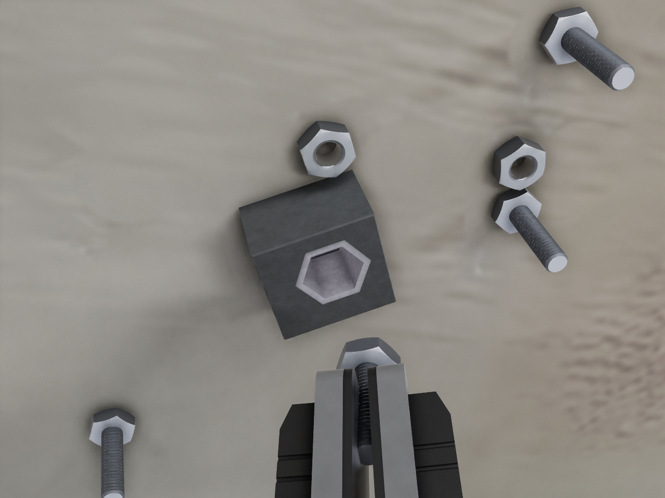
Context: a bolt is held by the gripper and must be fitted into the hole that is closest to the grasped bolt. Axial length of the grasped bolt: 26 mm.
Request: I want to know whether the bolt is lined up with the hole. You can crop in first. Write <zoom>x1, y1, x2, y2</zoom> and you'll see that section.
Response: <zoom>180, 168, 510, 498</zoom>
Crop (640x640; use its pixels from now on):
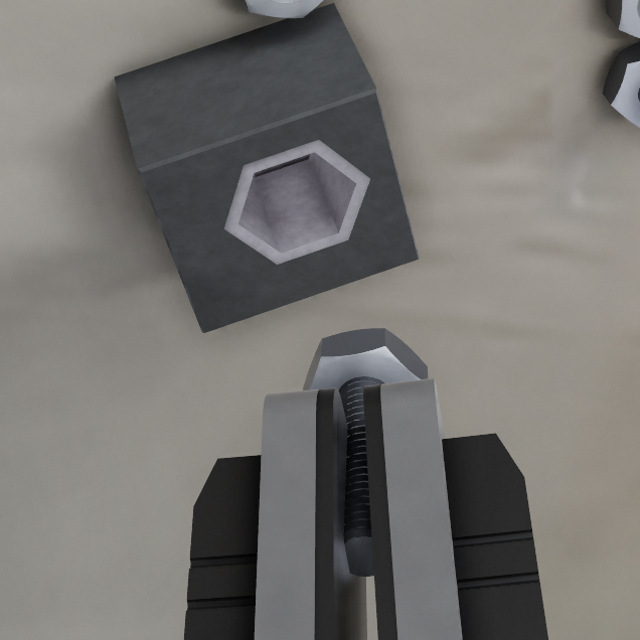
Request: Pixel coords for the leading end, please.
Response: (364, 373)
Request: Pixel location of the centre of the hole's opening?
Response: (297, 203)
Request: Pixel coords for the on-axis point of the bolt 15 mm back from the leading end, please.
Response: (365, 470)
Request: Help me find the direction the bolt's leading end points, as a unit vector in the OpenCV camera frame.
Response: [0.04, -0.50, 0.86]
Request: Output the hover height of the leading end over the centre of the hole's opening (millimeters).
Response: 30.2
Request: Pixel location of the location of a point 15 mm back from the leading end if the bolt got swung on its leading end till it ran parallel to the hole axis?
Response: (405, 479)
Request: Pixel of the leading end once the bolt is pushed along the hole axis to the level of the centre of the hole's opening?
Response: (298, 201)
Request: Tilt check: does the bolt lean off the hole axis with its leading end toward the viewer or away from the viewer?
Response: Away
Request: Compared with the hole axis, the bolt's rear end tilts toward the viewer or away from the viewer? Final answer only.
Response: Toward
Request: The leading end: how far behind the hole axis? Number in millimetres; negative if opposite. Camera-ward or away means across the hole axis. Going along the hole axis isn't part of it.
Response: -0.3
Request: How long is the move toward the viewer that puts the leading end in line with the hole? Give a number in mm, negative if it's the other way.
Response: -0.3
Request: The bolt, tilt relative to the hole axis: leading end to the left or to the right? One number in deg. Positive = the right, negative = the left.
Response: 13.0
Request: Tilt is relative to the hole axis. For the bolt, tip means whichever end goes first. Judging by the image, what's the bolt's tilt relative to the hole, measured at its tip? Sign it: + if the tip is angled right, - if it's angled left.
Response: 13.0°
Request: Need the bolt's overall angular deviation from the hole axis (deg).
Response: 16.7
